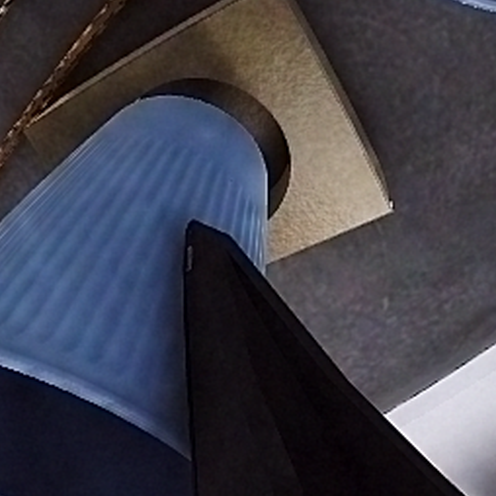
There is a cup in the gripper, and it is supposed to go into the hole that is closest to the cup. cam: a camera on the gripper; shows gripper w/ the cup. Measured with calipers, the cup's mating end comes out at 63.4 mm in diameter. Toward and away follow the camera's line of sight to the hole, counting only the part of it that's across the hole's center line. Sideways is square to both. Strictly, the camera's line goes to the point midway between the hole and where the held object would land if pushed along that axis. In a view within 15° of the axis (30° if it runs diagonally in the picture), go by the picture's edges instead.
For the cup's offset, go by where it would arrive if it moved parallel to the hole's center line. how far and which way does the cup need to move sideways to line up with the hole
4.9 mm right
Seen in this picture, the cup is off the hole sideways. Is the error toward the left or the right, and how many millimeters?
Toward the left, 4.9 mm
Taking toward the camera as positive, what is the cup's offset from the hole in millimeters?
4.3 mm
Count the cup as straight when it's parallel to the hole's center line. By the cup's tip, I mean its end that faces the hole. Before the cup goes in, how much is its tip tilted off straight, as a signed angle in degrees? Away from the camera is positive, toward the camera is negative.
-11.8°
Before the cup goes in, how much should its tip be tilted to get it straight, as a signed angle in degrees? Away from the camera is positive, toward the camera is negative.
+11.8°
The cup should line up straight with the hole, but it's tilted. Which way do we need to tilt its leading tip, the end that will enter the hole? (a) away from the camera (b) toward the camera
a
